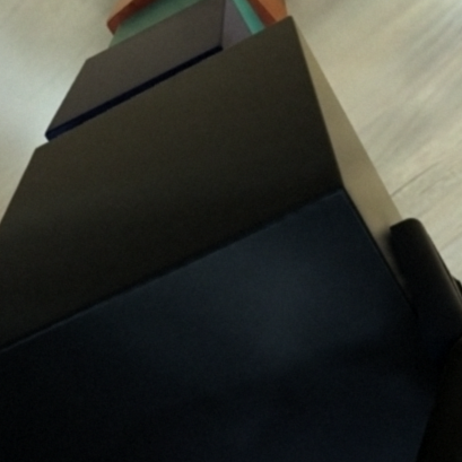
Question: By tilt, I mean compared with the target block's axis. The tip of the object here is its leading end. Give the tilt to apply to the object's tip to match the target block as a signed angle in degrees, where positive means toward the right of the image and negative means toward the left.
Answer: +2.4°

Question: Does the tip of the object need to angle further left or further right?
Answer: Further right

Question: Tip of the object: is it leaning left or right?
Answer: Left.

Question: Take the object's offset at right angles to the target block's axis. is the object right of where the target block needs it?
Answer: yes

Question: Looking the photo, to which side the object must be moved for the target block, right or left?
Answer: Left
